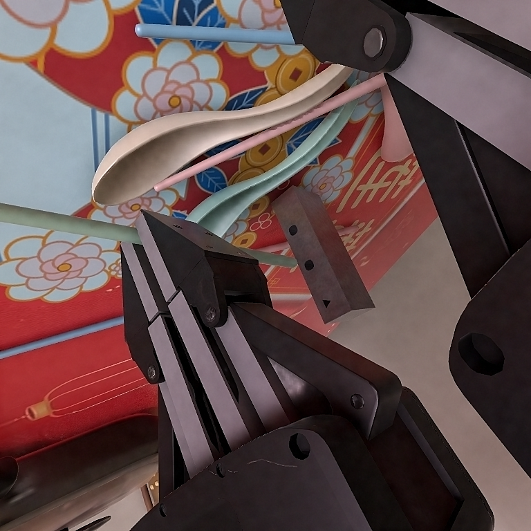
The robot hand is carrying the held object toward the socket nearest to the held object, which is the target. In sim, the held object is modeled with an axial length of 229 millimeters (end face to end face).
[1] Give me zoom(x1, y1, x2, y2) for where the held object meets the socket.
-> zoom(250, 230, 350, 330)
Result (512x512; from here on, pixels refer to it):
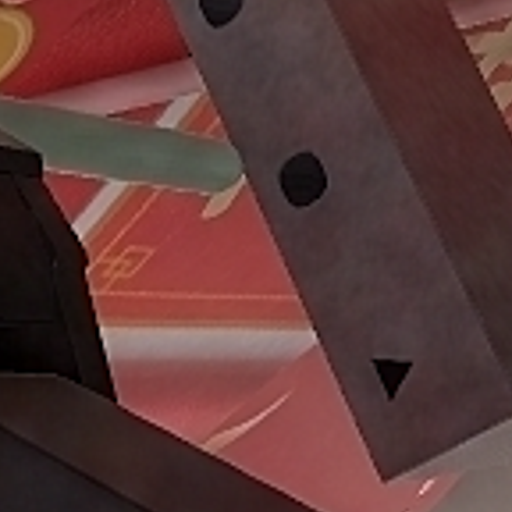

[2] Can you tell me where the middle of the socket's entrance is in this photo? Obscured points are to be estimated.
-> (302, 179)

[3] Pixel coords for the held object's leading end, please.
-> (227, 168)

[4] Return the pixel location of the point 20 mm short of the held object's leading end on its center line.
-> (127, 151)

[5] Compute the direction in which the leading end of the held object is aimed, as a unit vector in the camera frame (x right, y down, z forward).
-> [0.61, 0.09, 0.79]

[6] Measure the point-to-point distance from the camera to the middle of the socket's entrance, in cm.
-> 24.0 cm

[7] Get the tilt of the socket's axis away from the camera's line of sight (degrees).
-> 32

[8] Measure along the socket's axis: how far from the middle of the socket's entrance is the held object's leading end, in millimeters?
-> 21.1 mm

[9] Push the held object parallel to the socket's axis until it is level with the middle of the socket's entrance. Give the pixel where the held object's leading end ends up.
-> (322, 176)

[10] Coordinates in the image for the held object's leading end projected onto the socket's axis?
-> (207, 172)

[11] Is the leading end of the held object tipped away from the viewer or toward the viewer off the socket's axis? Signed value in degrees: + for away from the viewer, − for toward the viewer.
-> +1

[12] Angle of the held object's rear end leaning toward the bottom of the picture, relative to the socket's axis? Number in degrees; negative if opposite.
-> -3

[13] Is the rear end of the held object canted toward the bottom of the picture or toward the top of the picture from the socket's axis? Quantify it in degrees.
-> 3° up

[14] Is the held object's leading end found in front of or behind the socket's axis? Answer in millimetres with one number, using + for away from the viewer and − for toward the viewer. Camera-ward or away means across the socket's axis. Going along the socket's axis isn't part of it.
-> -2.8

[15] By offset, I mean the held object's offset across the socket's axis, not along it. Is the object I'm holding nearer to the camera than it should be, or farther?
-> It's nearer than it should be.
